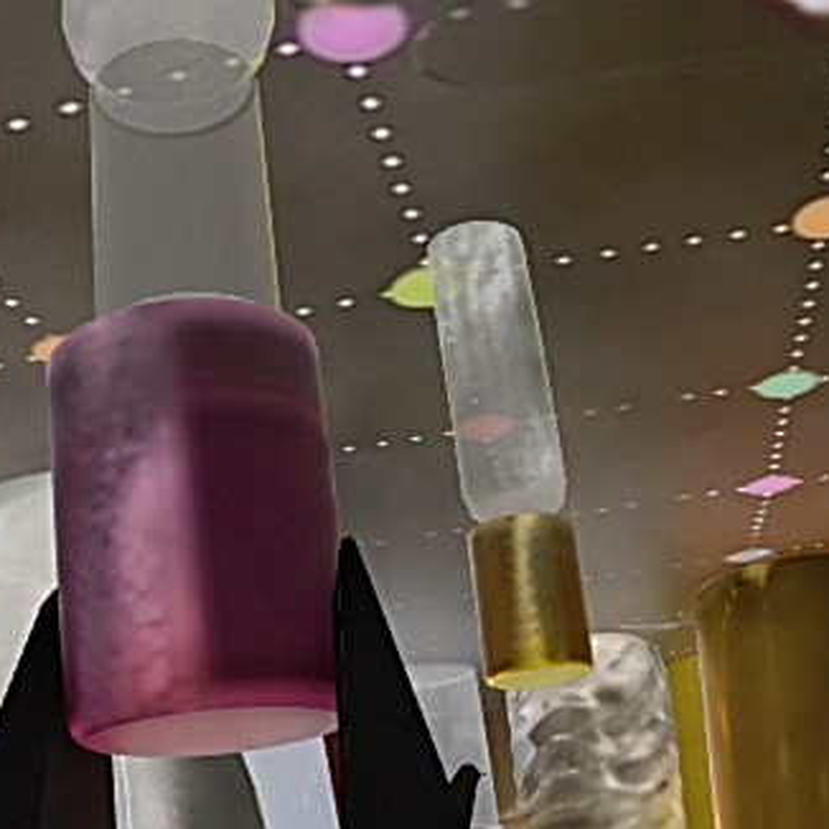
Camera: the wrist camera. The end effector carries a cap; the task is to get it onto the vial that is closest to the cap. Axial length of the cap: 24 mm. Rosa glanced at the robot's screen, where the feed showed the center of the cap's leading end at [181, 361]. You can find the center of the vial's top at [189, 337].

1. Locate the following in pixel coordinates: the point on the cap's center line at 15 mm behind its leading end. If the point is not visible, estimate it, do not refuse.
[202, 591]
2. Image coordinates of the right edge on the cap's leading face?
[316, 350]
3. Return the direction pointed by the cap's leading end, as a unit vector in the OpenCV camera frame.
[-0.09, -0.96, 0.27]
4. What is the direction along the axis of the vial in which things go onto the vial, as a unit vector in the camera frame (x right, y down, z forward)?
[-0.06, -0.96, 0.27]
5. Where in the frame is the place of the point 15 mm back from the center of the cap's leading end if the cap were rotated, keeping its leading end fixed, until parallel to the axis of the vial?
[195, 592]
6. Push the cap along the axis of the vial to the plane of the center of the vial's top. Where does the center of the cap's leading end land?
[177, 299]
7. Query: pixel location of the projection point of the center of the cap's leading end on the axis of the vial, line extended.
[192, 397]
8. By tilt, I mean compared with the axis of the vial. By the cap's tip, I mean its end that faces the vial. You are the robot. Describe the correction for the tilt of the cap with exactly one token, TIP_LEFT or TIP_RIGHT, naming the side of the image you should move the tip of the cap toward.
TIP_RIGHT
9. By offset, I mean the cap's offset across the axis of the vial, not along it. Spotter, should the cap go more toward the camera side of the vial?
No
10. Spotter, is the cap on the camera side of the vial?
Yes
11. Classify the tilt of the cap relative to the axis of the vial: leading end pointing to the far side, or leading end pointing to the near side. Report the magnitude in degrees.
0°
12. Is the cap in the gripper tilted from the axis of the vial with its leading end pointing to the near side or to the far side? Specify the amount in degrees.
0°
